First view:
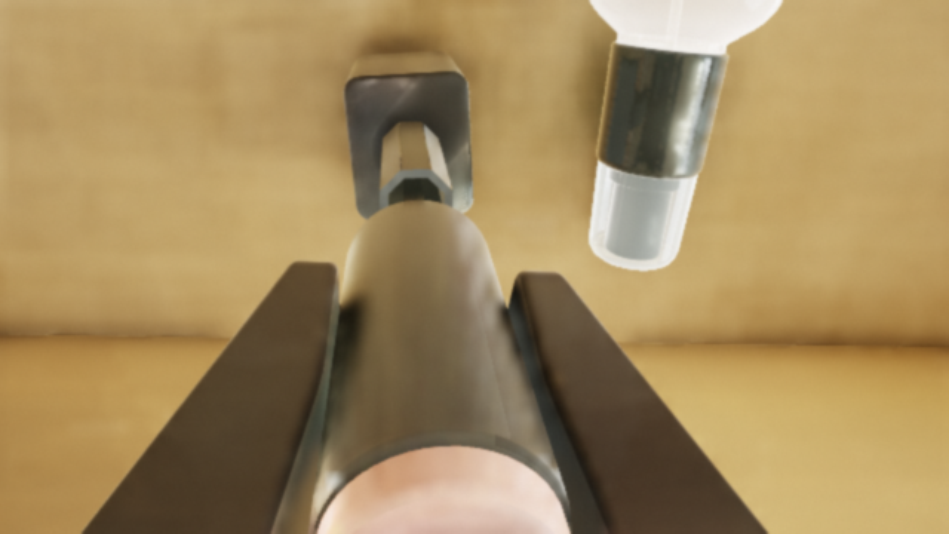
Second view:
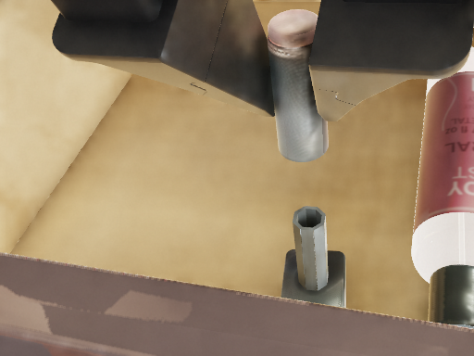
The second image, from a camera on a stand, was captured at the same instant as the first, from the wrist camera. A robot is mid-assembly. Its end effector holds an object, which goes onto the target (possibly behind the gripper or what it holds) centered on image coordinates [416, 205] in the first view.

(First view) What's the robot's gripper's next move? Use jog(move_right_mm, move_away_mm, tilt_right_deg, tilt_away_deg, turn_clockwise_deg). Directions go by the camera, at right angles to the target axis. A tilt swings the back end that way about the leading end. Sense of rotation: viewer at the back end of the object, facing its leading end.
jog(0.5, 3.2, 0, 0, 0)
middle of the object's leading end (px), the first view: (419, 269)
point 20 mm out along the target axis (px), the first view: (420, 249)
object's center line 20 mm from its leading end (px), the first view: (426, 354)
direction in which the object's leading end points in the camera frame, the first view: [-0.11, -0.39, 0.91]
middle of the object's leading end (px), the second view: (303, 145)
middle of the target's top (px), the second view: (309, 218)
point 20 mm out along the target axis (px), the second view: (306, 181)
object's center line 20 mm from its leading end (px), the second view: (299, 98)
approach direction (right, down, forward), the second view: [0.14, 0.71, 0.69]
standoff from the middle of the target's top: 34 mm
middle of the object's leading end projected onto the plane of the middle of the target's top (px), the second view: (308, 211)
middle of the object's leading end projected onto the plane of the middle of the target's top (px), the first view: (411, 187)
